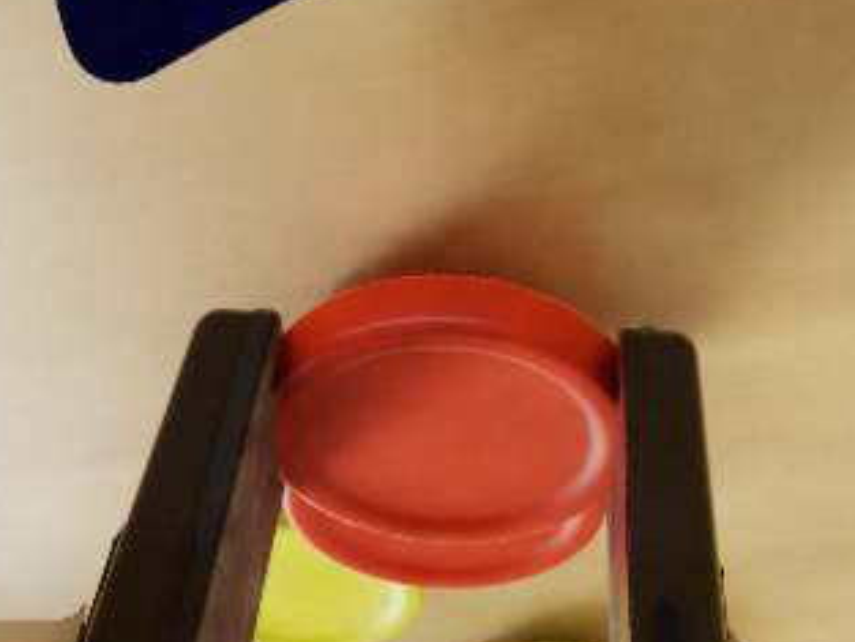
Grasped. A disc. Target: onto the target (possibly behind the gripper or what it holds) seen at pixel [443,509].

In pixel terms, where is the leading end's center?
(451, 390)
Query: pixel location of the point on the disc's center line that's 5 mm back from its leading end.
(447, 440)
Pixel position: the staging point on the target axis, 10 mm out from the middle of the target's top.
(435, 609)
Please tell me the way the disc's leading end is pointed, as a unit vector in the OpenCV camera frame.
[0.00, -0.64, 0.77]
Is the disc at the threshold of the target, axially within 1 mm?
Yes
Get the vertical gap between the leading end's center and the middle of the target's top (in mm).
0 mm
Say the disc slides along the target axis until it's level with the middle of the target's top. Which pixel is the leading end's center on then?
(451, 387)
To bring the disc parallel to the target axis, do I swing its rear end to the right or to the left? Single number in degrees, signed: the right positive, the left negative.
0
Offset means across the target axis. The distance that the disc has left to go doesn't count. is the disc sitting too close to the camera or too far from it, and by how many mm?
too close to the camera, 19 mm
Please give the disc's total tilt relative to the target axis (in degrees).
0°
